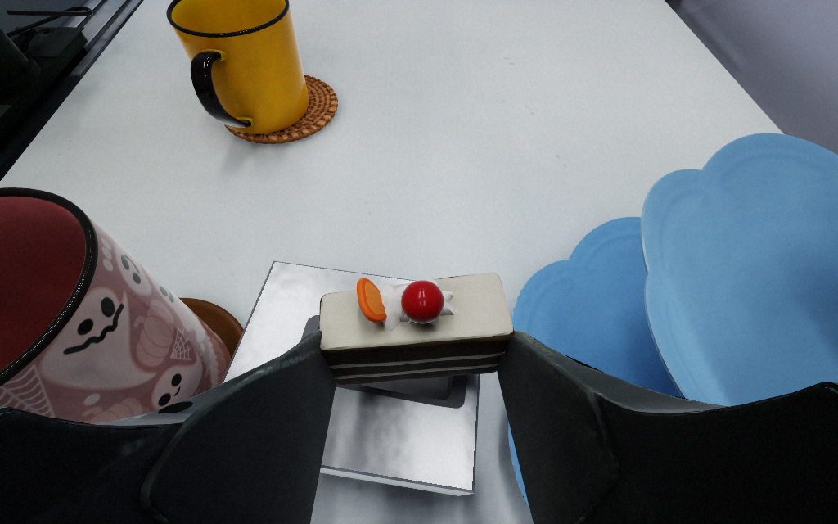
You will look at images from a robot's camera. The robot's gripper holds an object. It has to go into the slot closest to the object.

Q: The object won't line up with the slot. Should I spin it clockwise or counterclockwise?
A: Spin it 14° clockwise.

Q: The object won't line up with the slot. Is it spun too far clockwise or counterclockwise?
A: It's spun 14° too far counterclockwise.

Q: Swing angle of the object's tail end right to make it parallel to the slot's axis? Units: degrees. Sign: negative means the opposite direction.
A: +1

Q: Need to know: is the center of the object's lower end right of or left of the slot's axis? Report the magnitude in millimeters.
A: 14.3 mm right

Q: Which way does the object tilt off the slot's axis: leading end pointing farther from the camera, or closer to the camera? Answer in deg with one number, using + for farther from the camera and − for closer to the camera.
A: -3

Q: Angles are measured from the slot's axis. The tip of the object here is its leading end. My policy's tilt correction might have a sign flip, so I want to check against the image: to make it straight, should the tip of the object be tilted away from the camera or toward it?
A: The tip should be tilted away from the camera.

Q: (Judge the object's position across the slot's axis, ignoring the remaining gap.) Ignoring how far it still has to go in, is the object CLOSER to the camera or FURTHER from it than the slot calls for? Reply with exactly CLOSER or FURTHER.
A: CLOSER

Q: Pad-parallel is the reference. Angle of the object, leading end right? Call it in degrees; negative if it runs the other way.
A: -1

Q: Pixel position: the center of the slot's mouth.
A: (382, 357)

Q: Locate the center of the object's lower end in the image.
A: (414, 350)

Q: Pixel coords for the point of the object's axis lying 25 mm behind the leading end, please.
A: (414, 323)

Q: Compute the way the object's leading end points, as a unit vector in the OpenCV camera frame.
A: [-0.01, 0.59, 0.81]

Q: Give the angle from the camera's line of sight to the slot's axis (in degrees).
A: 19

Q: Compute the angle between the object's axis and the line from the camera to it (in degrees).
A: 22

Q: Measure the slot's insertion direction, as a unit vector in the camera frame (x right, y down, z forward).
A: [-0.03, 0.55, 0.84]

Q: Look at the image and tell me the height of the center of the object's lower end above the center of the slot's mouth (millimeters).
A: 24.7

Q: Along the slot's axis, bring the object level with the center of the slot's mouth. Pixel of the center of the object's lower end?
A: (413, 368)

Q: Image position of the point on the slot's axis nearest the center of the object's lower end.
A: (379, 338)
